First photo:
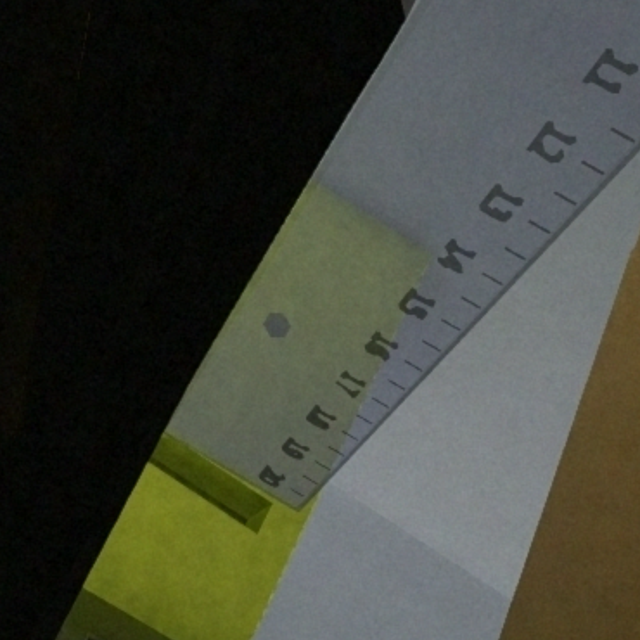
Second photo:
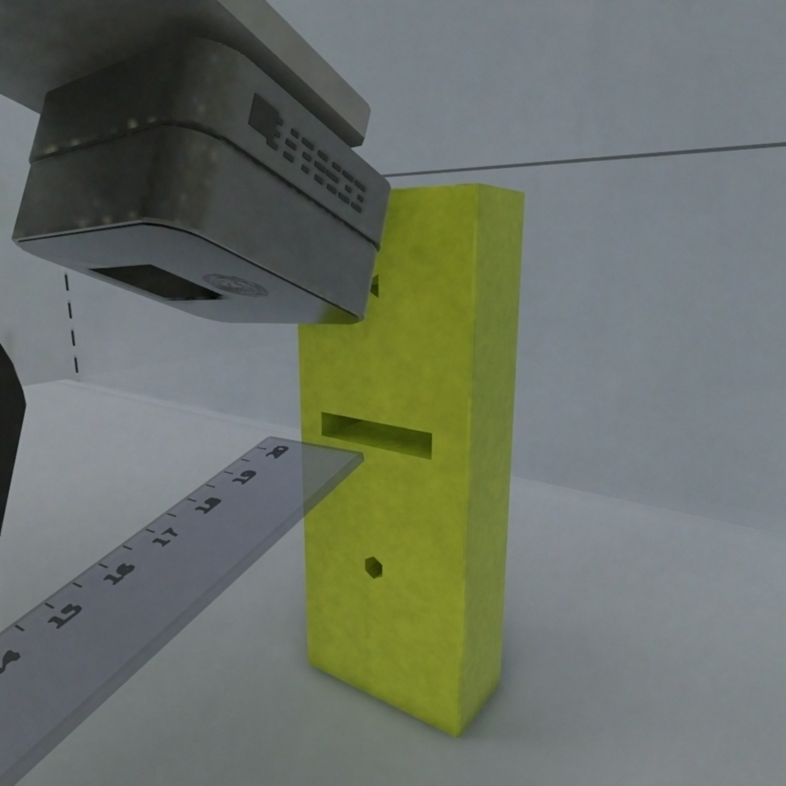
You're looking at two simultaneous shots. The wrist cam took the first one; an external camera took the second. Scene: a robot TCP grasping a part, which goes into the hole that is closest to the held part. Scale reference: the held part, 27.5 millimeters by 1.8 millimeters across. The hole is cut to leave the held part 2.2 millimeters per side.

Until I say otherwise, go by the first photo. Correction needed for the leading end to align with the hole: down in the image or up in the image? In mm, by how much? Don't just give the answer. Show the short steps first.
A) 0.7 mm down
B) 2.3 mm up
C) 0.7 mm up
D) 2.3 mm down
Leading end at (230, 467), hole at (193, 470)
Gap along the axis ≈ 15.6 mm
Pushed straight in, it lands at (211, 485)
Its miss has a component of 13.2 px down in the image
Scale that way ≈ 5.66 px/mm
Offset = 13.2 / 5.66 = 2.3 mm
Final answer: B
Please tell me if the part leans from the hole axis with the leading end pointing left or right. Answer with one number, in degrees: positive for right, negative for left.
-7
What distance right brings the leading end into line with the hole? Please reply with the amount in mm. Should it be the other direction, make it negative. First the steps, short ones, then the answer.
Leading end at (230, 467), hole at (193, 470)
Gap along the axis ≈ 15.6 mm
Pushed straight in, it lands at (211, 485)
Its miss has a component of 19.1 px right
Scale that way ≈ 5.26 px/mm
Offset = 19.1 / 5.26 = 3.6 mm
Final answer: -3.6
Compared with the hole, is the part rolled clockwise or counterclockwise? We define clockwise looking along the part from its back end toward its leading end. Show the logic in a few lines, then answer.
Across its leading end, its midline runs from (161, 426) to (300, 508)
Matched to the hole, that would run from (163, 423) to (298, 512)
So it's rolled about 3° counterclockwise
Final answer: counterclockwise
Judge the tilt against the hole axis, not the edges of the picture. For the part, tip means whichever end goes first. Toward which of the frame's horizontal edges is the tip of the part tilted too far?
Toward the bottom edge
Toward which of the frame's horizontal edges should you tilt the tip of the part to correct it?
Toward the top edge
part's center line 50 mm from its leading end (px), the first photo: (358, 298)
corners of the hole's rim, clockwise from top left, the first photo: (131, 409), (273, 503), (257, 534), (112, 438)
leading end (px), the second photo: (314, 447)
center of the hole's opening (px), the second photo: (373, 434)
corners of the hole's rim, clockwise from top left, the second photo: (321, 411), (432, 433), (431, 460), (321, 435)
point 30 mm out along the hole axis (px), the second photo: (282, 471)
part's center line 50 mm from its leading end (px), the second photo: (117, 607)
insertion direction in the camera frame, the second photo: [0.56, -0.18, 0.80]
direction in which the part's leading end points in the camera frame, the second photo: [0.54, -0.45, 0.72]
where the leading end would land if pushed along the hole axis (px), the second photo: (358, 430)
